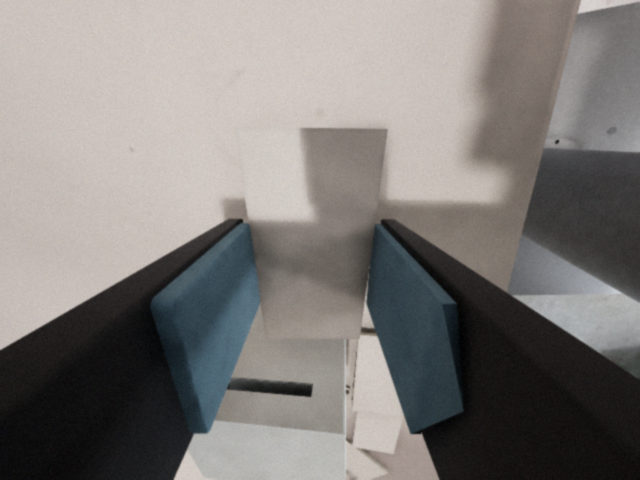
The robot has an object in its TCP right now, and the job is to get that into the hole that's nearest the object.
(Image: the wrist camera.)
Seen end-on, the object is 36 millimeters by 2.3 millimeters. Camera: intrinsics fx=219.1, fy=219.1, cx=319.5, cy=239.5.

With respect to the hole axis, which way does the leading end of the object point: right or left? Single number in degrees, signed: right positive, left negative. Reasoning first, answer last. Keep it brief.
Leading end at x=312, y=336
50 mm back along its center line: x=312, y=214
If it were straight, that would be at x=302, y=212
The difference has a component of 8.2 px right
At about 3.41 px/mm, that's 8.2 / 3.41 = 2.4 mm
Its tail end leans asin(2.4 / 50) = 3° that way, so its leading end points left
Answer: -3
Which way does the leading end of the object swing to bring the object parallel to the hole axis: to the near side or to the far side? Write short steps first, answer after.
If it were straight, the object would be seen about 42° from end-on
It's seen about 39° from end-on
Its tail end leans 42 - 39 = 3° to the near side, so its leading end points to the far side
Answer: near side
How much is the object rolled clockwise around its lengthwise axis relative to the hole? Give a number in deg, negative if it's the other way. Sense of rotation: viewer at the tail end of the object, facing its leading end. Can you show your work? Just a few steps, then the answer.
Across its leading end, its midline runs from x=266, y=336 to x=359, y=336
Matched to the hole, that would run from x=267, y=331 to x=359, y=341
So it's rolled about 7° counterclockwise
Answer: -7
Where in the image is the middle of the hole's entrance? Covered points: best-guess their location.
x=266, y=386
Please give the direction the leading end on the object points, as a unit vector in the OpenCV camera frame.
[-0.01, 0.89, 0.45]
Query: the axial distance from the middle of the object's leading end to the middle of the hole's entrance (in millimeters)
24.0 mm
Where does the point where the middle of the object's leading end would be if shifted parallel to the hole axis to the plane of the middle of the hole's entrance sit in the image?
x=316, y=376
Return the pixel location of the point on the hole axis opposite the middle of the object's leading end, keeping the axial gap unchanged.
x=256, y=345
